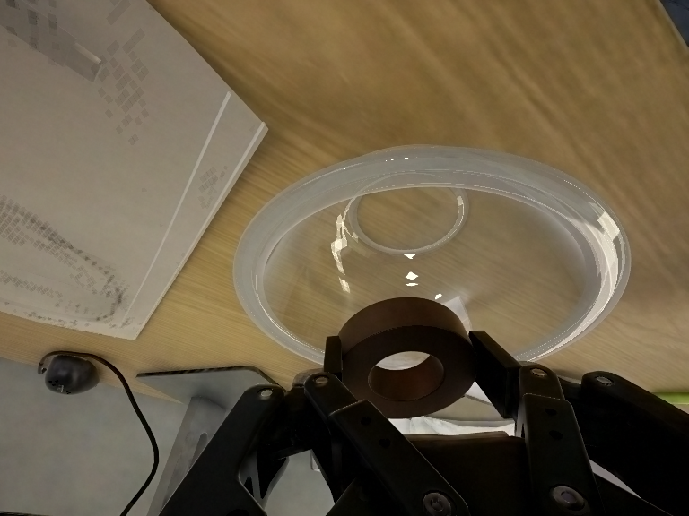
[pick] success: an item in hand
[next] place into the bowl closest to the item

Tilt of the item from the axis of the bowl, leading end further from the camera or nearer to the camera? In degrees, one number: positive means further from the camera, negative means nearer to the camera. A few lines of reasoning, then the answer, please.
Leading end at (399, 346)
10 mm back along its center line: (403, 362)
If it were straight, that would be at (400, 365)
The difference has a component of 2.3 px nearer to the camera
At about 0.87 px/mm, that's 2.3 / 0.87 = 2.6 mm
Its tail end leans asin(2.6 / 10) = 15° that way, so its leading end points further from the camera
=> 15
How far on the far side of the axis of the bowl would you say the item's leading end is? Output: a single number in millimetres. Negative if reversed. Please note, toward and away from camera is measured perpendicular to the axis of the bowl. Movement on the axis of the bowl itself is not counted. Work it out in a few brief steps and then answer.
Leading end at (399, 346), bowl at (412, 315)
Gap along the axis ≈ 11.6 mm
Pushed straight in, it lands at (399, 326)
Its miss has a component of 11.2 px further from the camera
Scale that way ≈ 1.0 px/mm
Offset = 11.2 / 1.0 = 11.2 mm
=> 11.2
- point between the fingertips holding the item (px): (402, 345)
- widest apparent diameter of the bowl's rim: 349 px
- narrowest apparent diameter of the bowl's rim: 191 px
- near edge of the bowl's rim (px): (410, 184)
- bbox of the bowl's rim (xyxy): [253, 184, 601, 376]
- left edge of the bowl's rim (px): (262, 316)
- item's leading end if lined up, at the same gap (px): (413, 336)
